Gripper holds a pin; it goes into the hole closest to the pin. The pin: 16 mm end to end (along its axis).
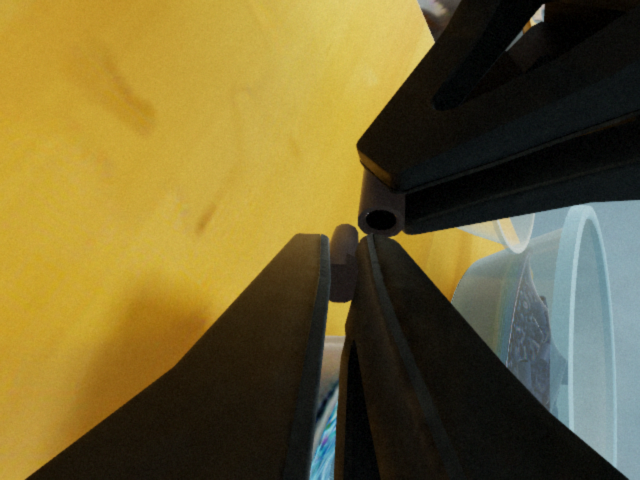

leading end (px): (345, 235)
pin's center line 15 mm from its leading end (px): (339, 280)
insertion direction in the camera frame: [0.15, -0.75, 0.64]
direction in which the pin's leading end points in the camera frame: [0.12, -0.44, 0.89]
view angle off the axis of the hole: 47°
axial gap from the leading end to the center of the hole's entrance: 3.5 mm
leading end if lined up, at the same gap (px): (379, 237)
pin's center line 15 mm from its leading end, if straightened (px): (334, 308)
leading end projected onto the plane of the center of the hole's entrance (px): (347, 220)
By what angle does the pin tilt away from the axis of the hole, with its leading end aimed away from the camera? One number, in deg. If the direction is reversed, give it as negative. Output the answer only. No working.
23
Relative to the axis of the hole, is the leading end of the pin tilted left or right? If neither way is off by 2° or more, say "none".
none
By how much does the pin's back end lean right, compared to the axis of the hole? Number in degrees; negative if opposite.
1
